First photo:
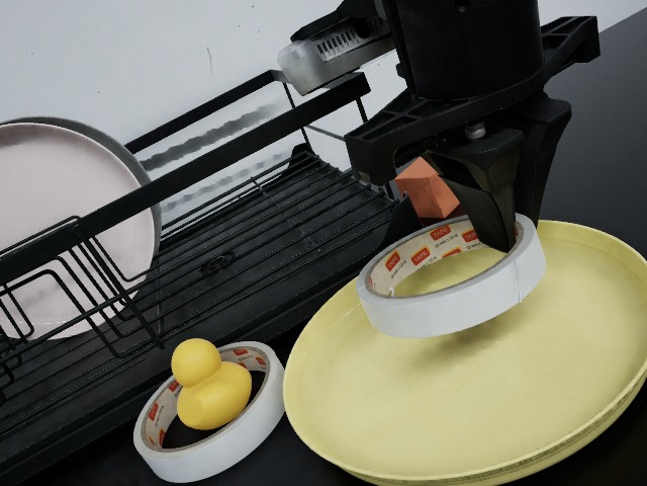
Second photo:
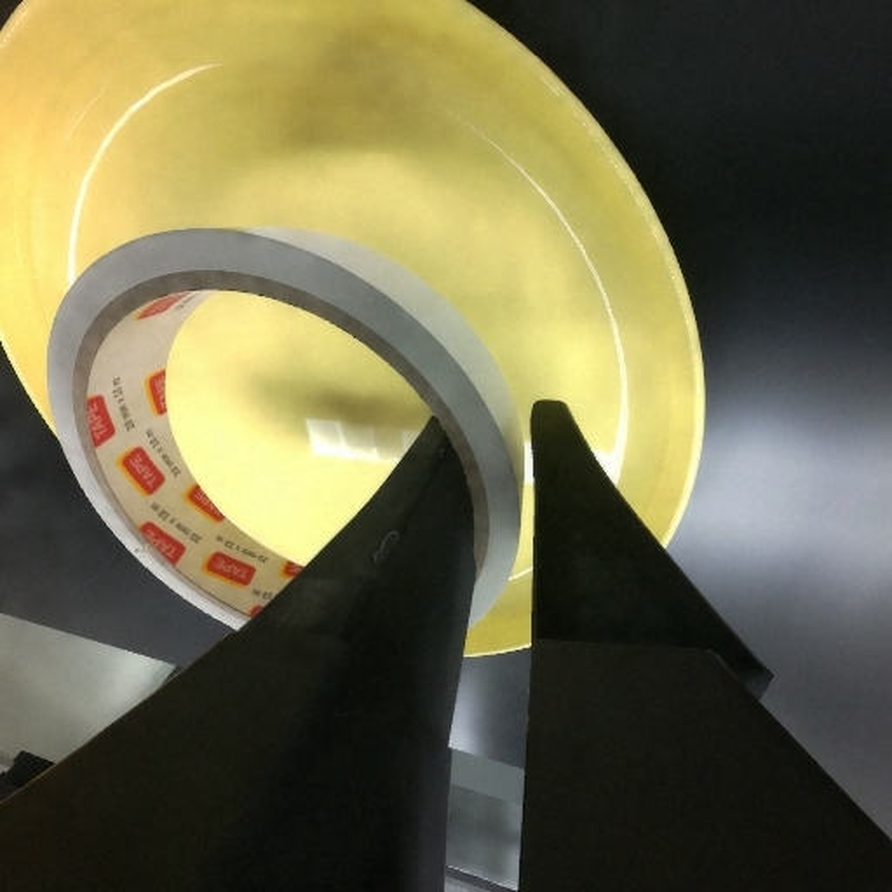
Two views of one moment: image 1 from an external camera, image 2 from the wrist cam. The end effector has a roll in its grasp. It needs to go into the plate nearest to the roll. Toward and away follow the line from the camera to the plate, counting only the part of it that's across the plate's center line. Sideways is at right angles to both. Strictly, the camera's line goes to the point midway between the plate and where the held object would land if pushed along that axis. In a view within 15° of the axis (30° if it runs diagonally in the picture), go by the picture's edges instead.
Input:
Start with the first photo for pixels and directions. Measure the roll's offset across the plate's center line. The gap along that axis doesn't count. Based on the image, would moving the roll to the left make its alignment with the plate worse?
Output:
No
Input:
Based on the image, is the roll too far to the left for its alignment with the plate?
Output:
No
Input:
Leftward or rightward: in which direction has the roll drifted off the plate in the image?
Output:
Rightward
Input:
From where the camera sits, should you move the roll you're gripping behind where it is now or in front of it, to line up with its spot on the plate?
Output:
In front
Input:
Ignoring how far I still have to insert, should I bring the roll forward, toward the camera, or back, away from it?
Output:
I should bring it forward.
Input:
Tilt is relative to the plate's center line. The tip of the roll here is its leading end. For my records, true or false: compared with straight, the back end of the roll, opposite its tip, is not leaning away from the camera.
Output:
False
